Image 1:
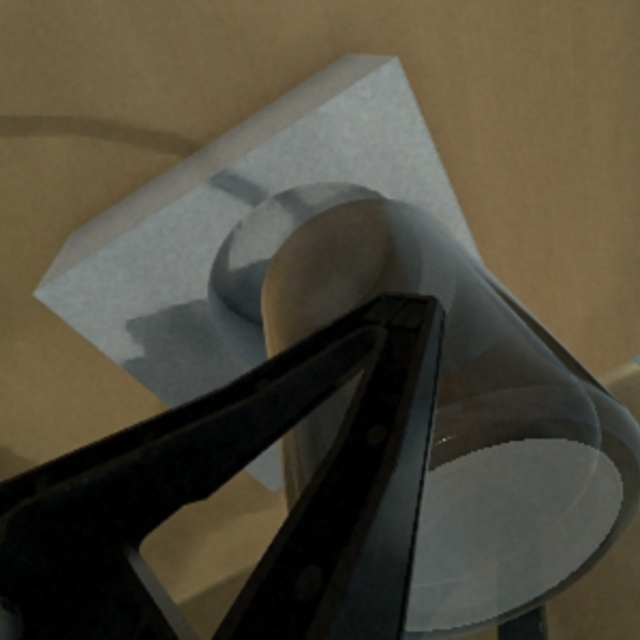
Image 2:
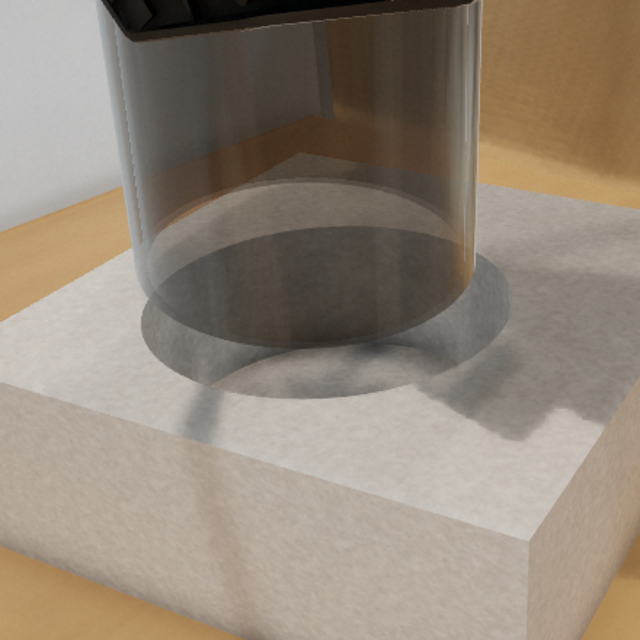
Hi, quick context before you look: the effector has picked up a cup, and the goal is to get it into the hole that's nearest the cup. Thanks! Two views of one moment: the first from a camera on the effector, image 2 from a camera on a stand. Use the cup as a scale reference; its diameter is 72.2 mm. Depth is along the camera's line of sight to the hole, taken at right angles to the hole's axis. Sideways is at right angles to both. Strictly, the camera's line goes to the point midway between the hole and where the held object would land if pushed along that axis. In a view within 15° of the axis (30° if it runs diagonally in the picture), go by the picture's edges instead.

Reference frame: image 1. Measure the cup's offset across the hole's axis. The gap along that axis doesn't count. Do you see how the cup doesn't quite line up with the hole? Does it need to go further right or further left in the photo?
It needs to go further left.
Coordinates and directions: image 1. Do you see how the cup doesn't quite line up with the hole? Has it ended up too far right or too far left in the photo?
It's ended up too far right.
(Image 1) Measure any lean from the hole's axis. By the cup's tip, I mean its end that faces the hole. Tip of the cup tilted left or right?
Right
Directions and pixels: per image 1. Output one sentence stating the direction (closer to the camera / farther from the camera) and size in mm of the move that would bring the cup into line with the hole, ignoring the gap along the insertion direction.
Move it 10 mm closer to the camera.
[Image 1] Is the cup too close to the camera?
No.
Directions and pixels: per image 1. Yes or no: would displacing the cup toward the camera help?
Yes
